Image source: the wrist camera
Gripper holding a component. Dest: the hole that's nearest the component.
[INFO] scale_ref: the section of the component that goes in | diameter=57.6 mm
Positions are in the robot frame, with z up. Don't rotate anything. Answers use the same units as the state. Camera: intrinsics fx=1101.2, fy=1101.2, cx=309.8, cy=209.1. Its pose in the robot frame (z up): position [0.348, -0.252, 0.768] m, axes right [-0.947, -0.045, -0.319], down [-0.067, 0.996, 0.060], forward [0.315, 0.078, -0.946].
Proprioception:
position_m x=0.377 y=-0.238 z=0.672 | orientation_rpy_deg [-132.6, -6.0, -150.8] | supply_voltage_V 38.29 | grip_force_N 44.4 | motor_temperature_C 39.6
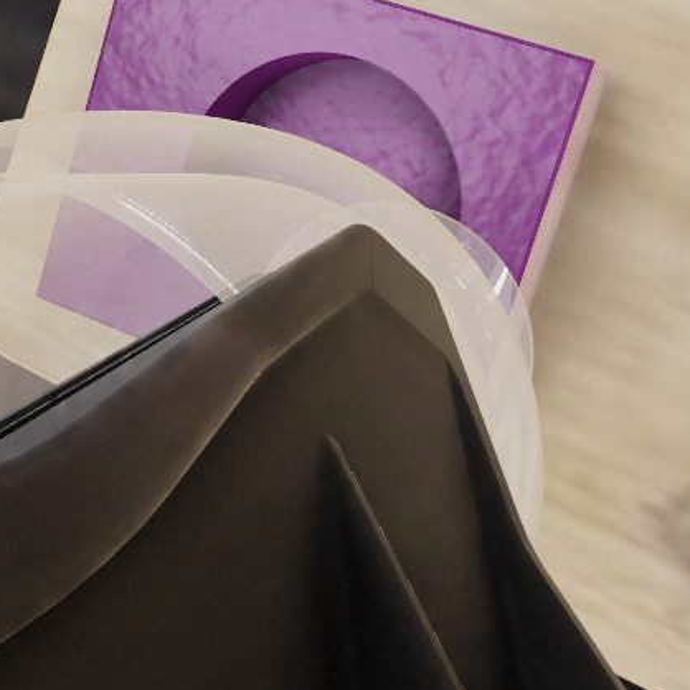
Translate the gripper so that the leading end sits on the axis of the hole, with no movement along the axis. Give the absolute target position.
x=0.394 y=-0.266 z=0.672
